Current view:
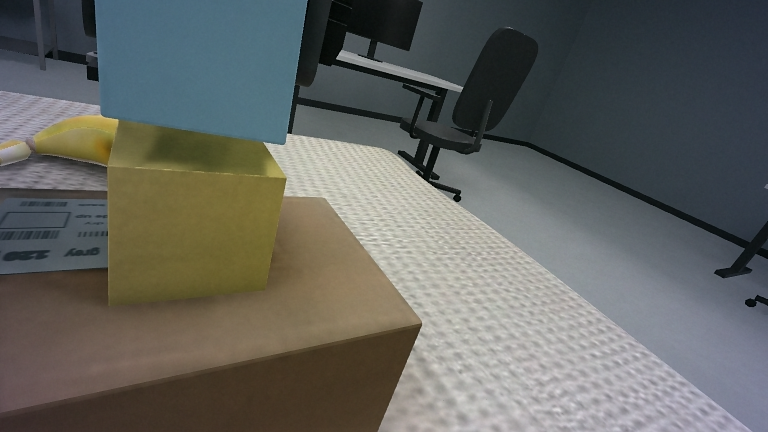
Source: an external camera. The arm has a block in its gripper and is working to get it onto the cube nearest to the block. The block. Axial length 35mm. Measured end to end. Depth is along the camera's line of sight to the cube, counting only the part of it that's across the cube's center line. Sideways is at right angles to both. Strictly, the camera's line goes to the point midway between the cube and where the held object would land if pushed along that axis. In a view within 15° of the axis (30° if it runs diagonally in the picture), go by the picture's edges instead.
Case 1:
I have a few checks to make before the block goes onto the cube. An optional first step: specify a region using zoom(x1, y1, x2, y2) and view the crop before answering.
zoom(0, 0, 350, 350)
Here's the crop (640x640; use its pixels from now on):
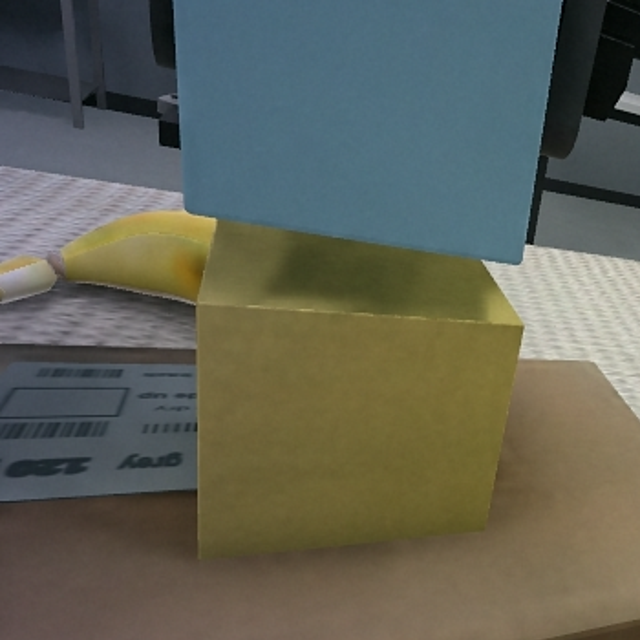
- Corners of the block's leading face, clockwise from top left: (181, 215), (259, 157), (502, 204), (522, 268)
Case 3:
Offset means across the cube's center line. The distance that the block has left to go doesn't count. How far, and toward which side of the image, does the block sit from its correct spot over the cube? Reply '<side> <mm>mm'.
right 1mm
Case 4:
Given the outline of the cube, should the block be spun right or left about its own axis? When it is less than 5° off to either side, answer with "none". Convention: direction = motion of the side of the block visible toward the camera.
Right
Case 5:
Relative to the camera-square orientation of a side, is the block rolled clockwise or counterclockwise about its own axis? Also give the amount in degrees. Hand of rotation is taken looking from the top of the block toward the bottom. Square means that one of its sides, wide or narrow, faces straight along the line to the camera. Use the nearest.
3° clockwise
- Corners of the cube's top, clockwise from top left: (215, 206), (470, 240), (527, 325), (194, 302)
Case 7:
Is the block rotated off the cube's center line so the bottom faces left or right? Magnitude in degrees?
1° right
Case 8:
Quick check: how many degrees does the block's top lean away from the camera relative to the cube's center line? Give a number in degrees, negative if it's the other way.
1
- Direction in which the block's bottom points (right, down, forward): [-0.25, 0.88, 0.40]
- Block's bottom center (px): (379, 208)
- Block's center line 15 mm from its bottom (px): (387, 86)
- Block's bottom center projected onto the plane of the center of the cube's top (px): (374, 269)
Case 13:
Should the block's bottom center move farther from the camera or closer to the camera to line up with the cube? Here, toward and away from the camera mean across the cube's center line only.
Farther
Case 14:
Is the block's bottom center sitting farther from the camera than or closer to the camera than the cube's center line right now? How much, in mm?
2 mm closer
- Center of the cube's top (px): (365, 263)
